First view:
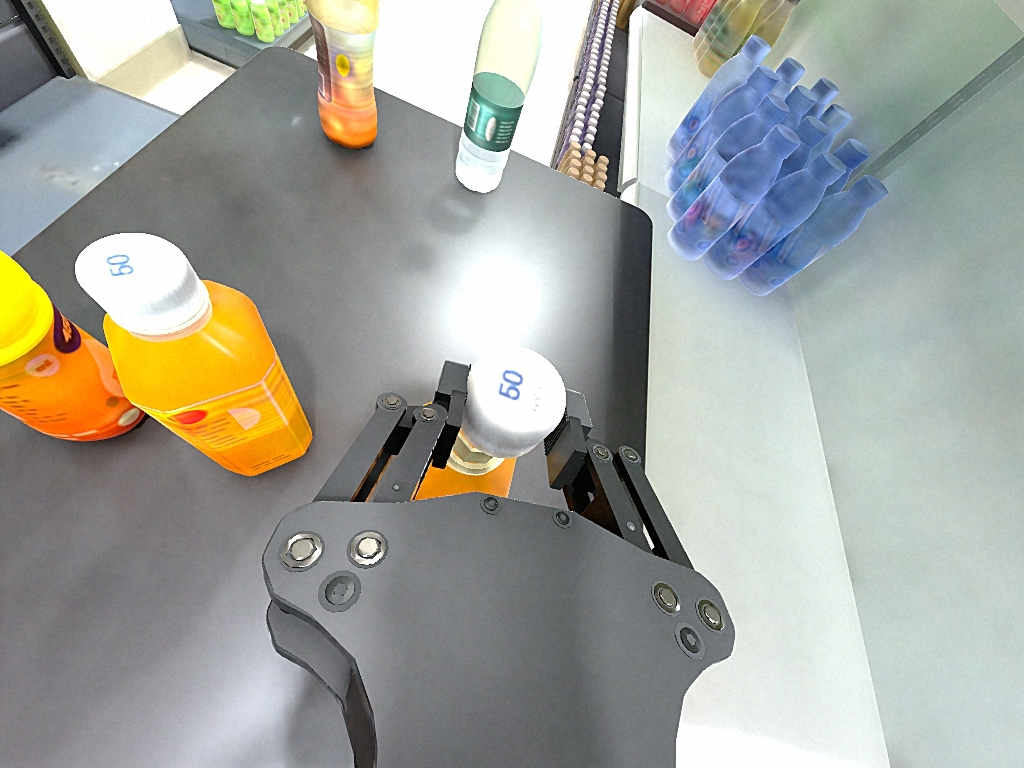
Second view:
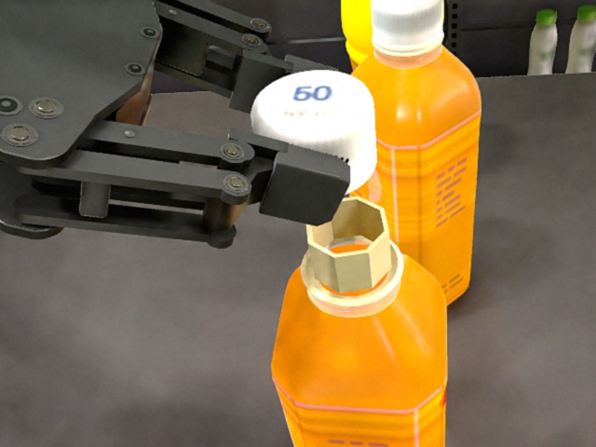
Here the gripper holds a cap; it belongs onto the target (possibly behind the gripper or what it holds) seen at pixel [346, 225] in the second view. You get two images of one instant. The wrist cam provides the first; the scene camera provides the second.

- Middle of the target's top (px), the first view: [485, 423]
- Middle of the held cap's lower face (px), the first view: [502, 413]
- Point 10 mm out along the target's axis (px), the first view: [491, 415]
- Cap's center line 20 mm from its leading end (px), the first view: [519, 389]
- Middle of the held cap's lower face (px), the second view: [318, 162]
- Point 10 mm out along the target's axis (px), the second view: [343, 202]
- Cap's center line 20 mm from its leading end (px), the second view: [311, 102]
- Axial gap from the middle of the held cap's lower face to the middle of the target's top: 26.2 mm
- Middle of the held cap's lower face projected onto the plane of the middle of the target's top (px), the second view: [328, 227]
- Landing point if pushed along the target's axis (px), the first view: [483, 436]
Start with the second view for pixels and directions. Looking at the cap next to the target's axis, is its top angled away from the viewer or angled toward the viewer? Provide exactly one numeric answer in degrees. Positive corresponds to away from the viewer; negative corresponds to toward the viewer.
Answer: 1
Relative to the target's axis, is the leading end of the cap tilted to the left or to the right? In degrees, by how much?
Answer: Left, 1°
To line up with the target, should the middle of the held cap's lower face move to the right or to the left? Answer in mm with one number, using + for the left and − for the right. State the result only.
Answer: -5.5
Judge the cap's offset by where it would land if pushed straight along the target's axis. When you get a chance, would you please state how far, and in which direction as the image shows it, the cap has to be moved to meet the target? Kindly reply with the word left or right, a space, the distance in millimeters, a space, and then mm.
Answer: right 5.5 mm
